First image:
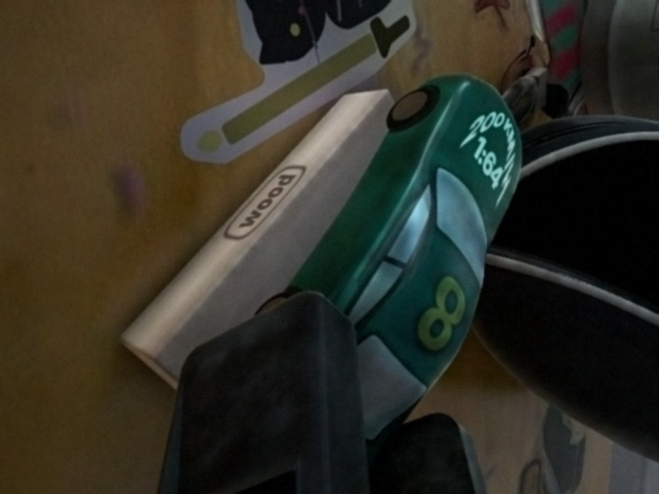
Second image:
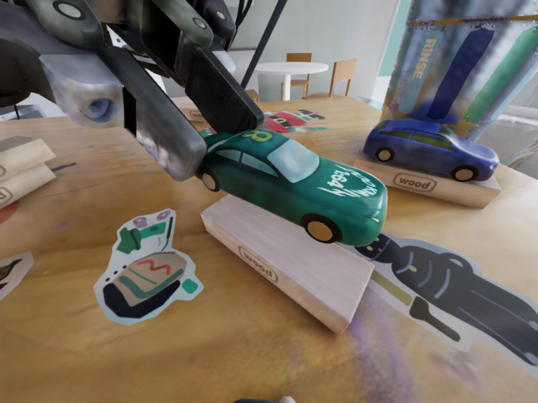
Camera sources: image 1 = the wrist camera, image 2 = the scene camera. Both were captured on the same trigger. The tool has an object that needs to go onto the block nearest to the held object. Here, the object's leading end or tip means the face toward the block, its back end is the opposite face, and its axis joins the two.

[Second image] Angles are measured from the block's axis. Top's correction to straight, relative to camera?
2° toward the camera.
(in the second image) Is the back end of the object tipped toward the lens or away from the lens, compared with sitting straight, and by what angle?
Away from the lens, 2°
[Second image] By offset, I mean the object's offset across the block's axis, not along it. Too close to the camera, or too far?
Too far.
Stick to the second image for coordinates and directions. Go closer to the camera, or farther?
Closer.
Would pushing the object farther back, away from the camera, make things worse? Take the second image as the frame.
Yes
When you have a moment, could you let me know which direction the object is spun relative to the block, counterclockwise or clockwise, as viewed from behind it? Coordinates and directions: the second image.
Counterclockwise
